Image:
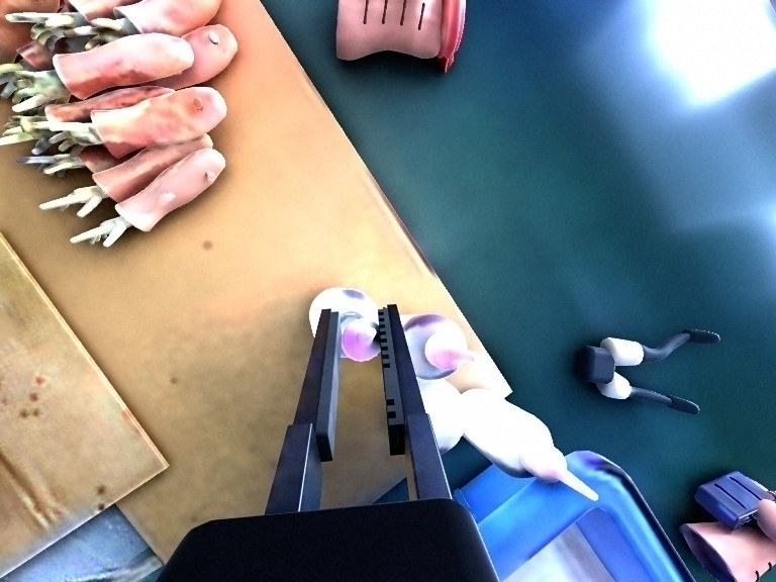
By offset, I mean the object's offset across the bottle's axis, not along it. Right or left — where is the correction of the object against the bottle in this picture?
Left

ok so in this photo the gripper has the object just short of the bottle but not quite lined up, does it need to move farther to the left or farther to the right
farther to the left

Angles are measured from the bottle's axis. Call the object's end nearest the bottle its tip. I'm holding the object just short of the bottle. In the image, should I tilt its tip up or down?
Up

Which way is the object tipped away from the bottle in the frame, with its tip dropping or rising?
dropping

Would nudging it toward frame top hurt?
No

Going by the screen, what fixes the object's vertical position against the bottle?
Bring it higher

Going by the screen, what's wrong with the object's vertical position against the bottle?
It's low
